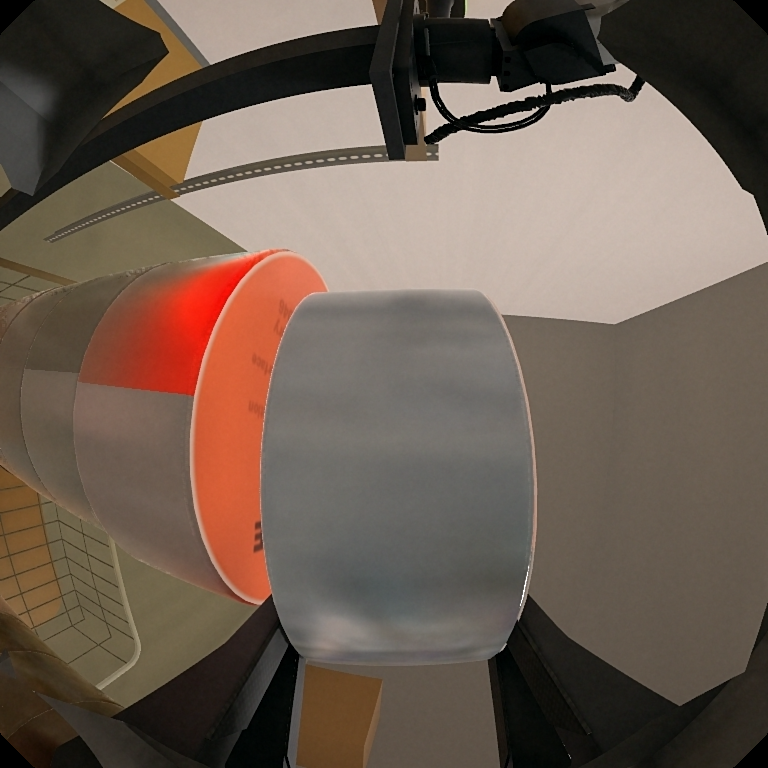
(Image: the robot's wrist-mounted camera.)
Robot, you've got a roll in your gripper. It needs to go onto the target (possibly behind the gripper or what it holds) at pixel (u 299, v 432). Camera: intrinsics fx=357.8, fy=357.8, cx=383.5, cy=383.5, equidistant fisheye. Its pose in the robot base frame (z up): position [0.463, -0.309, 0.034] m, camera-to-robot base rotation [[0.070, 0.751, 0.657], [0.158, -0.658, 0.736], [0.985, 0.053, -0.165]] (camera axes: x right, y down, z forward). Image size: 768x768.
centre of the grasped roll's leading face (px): (325, 477)
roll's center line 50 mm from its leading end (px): (465, 474)
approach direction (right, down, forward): [-0.98, -0.05, 0.17]
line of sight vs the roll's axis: 78°
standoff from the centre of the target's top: 12 mm
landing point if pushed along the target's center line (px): (295, 473)
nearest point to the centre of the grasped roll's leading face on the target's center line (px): (329, 435)
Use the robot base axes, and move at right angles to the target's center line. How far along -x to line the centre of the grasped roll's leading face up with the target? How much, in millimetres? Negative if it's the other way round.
9
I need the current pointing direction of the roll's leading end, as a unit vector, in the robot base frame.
[-0.03, -0.15, -0.99]
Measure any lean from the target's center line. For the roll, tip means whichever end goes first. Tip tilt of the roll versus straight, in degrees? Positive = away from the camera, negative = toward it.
-6°
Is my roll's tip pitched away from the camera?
No.
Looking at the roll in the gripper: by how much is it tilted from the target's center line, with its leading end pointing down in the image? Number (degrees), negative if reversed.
6
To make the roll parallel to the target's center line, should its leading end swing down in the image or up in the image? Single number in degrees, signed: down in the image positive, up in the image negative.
-6
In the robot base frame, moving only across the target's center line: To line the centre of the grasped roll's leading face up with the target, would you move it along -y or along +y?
+y
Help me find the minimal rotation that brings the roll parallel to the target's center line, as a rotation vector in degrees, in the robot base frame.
[8, -2, 0]
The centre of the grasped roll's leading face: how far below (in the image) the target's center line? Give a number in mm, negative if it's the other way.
15
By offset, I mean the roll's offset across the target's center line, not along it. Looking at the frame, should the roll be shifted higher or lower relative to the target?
Higher
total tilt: 9°
